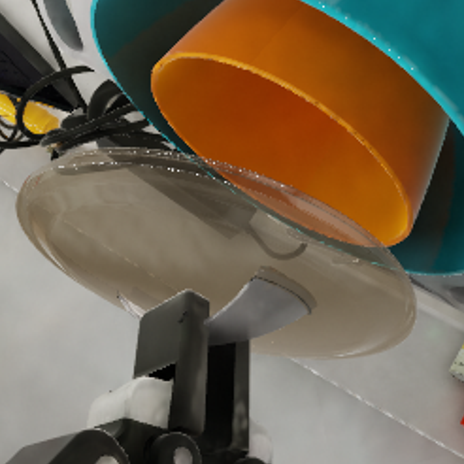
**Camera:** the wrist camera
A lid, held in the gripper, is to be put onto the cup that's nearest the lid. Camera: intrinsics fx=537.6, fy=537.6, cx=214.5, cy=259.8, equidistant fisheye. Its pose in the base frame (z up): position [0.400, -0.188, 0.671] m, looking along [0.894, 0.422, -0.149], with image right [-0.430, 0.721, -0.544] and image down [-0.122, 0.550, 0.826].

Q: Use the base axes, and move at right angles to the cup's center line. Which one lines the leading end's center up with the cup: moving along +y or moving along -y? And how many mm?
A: -y, 10 mm
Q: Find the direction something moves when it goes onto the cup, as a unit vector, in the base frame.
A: [0.00, 0.00, -1.00]
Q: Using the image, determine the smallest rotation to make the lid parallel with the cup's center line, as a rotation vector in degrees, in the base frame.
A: [7, 19, 0]
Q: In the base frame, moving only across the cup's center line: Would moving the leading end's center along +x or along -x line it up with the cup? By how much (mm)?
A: -x, 15 mm
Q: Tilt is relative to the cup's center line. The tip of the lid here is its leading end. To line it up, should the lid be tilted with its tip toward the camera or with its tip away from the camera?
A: Tilt it 15° with its tip toward the camera.
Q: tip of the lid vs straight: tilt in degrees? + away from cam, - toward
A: +15°
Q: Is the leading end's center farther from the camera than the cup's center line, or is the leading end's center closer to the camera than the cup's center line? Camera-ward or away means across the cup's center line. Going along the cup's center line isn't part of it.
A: farther
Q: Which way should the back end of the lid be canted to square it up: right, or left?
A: It should be canted left.
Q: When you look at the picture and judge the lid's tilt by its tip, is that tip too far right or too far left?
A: The tip is too far left.
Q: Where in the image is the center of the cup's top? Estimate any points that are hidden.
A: (274, 161)
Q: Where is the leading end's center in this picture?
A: (212, 272)
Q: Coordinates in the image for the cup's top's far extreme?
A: (251, 197)
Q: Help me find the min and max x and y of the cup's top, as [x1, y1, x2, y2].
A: [149, 54, 412, 248]
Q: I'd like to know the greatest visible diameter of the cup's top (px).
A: 306 px
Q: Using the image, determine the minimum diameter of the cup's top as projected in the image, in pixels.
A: 114 px
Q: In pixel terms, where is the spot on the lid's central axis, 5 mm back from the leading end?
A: (207, 288)
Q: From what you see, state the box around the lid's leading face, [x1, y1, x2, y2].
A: [26, 147, 413, 345]
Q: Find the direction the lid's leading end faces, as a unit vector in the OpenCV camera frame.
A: [0.28, -0.88, 0.39]
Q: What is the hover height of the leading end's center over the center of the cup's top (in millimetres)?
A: 30 mm
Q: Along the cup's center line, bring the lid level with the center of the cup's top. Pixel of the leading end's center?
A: (269, 184)
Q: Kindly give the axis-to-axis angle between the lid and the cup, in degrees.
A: 21°
